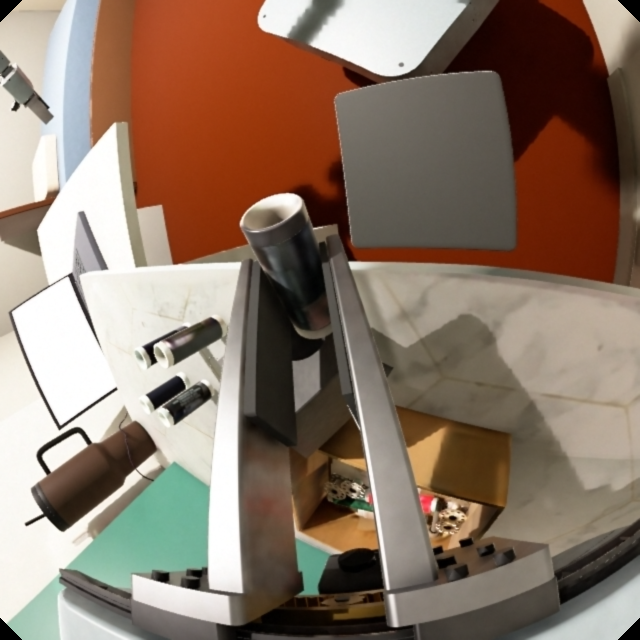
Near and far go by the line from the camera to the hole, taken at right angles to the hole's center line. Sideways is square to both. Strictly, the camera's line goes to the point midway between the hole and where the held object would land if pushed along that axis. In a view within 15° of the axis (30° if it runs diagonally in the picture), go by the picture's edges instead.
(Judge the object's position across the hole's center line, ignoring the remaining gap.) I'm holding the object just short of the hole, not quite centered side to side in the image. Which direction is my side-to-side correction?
Leftward.

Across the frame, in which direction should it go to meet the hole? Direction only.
left

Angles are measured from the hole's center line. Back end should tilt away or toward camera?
away

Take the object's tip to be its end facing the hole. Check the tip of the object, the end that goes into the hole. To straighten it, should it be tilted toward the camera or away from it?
Toward the camera
